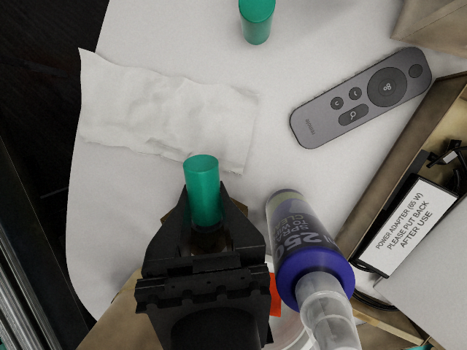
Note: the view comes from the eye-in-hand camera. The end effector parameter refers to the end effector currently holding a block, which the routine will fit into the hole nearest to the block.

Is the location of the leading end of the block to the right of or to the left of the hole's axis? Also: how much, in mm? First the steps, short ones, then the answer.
Leading end at [206, 215], hole at [207, 217]
Gap along the axis ≈ 3.7 mm
Pushed straight in, it lands at [207, 218]
Its miss has a component of 0.1 px to the right
Scale that way ≈ 1.03 px/mm
Offset = 0.1 / 1.03 = 0.1 mm
Answer: right, 0.1 mm
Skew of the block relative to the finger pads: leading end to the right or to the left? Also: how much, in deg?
0°
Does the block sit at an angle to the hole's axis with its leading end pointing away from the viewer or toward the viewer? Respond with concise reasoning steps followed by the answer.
Leading end at [206, 215]
50 mm back along its center line: [201, 172]
If it were straight, that would be at [201, 177]
The difference has a component of 5.6 px away from the viewer
At about 0.79 px/mm, that's 5.6 / 0.79 = 7.1 mm
Its tail end leans asin(7.1 / 50) = 8° that way, so its leading end points toward the viewer
Answer: toward
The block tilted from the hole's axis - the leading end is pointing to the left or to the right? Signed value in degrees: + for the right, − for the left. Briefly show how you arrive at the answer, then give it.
Leading end at [206, 215]
50 mm back along its center line: [201, 172]
If it were straight, that would be at [201, 177]
The difference has a component of 1.4 px to the right
At about 1.21 px/mm, that's 1.4 / 1.21 = 1.2 mm
Its tail end leans asin(1.2 / 50) = 1° that way, so its leading end points to the left
Answer: -1
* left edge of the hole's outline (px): [191, 220]
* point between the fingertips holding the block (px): [205, 187]
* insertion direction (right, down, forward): [0.02, 0.74, 0.67]
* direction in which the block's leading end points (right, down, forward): [0.03, 0.83, 0.56]
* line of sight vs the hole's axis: 38°
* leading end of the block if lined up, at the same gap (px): [206, 215]
